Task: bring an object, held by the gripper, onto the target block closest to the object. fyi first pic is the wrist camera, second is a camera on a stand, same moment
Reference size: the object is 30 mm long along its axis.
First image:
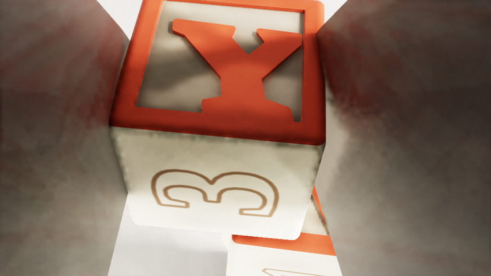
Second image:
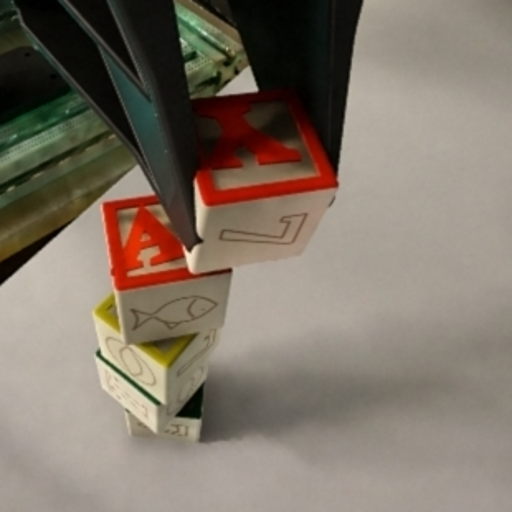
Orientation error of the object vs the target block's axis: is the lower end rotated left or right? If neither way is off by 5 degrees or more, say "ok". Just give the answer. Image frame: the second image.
ok

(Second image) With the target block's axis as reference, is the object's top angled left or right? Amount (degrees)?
Right, 4 degrees

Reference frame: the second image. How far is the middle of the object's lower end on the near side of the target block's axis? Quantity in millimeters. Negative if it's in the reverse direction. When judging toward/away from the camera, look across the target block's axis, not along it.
-5.6

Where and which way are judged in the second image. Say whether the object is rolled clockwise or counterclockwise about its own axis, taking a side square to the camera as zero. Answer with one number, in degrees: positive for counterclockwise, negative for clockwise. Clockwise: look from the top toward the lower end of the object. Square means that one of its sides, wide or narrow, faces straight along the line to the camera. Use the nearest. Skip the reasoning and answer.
+29

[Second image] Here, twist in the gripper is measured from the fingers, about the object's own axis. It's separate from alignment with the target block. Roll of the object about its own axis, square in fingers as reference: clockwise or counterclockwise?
Clockwise

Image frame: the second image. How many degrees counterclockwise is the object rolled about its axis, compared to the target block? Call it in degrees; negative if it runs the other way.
+2

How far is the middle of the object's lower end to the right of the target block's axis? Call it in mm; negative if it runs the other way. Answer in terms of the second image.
+17.6

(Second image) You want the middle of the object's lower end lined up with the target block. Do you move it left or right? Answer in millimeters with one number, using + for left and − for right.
+17.6

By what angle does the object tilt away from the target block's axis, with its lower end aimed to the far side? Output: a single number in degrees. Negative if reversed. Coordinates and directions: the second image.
+6

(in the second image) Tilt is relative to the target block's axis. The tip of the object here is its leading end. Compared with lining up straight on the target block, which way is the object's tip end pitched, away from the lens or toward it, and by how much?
Away from the lens, 6°

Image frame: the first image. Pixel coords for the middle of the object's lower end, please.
(224, 165)

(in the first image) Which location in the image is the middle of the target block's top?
(316, 179)

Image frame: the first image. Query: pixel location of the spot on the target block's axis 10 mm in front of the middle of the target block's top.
(325, 156)

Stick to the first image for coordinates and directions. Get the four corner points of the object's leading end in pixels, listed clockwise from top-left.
(161, 99), (302, 112), (299, 243), (131, 227)

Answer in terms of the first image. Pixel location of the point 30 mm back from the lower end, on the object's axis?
(226, 55)

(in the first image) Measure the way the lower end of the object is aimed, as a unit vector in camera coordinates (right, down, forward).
[-0.04, 0.59, 0.81]

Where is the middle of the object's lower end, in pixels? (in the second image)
(231, 217)

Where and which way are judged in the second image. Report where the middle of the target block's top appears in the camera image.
(163, 234)

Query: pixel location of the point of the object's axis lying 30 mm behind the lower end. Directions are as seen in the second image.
(253, 140)

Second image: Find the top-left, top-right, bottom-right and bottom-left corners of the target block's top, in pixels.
(99, 199), (207, 184), (235, 272), (113, 291)

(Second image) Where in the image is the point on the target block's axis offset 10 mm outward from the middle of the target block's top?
(163, 209)

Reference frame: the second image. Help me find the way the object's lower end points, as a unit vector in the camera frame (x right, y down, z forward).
[-0.08, 0.51, 0.86]

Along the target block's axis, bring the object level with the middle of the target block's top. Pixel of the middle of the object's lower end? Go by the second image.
(231, 222)

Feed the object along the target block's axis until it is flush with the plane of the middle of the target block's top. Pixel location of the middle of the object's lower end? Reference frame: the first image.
(223, 169)

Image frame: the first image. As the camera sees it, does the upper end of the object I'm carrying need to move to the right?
Yes
